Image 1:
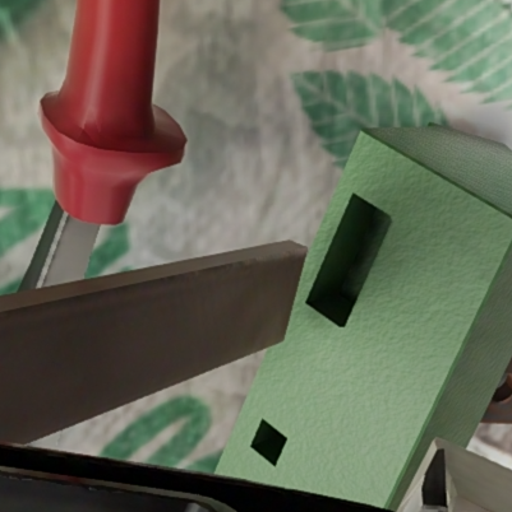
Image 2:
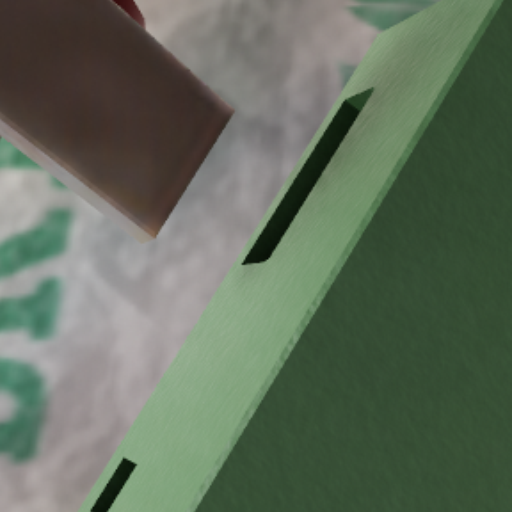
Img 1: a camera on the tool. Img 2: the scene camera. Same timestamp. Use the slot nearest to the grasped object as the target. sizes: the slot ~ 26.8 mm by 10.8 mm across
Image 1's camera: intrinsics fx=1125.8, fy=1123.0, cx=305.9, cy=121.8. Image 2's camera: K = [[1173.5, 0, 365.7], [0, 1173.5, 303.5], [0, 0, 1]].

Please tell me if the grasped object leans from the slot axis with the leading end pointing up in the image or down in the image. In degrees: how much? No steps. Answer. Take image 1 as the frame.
2° up
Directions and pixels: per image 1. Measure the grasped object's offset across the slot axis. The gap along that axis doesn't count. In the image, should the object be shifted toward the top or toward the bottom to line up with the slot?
Toward the top
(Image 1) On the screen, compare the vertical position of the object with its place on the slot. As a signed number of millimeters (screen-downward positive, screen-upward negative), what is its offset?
+3 mm
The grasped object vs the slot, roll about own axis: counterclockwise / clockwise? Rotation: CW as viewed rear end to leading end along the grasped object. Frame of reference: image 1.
counterclockwise
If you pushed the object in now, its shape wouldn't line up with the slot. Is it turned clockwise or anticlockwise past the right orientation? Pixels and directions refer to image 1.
It's turned anticlockwise past it.
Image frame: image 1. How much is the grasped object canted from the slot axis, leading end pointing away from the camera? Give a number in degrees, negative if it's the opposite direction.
6
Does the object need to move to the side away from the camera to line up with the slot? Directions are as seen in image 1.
No
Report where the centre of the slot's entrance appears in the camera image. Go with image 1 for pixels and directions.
(348, 261)
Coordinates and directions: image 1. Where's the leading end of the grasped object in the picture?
(287, 291)
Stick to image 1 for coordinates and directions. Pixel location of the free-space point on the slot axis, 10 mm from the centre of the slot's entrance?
(321, 266)
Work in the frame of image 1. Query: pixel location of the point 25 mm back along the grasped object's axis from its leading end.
(222, 311)
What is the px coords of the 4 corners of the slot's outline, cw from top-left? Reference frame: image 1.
(352, 192), (393, 217), (343, 330), (304, 302)
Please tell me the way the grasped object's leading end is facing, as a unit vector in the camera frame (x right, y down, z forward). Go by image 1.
[0.46, -0.01, 0.89]
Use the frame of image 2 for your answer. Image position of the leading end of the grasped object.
(191, 177)
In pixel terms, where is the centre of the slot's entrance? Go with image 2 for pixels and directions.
(308, 176)
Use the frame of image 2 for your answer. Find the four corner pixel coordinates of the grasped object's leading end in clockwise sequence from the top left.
(223, 119), (240, 111), (157, 239), (141, 244)
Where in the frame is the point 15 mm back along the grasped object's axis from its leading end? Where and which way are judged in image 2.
(96, 99)
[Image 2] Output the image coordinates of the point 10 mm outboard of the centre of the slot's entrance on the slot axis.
(245, 129)
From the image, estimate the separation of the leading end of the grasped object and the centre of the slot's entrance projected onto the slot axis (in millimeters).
12
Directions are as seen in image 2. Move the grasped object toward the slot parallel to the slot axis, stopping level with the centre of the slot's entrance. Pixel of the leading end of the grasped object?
(265, 229)
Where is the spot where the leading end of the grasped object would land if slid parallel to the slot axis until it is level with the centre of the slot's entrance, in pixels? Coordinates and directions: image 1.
(318, 284)
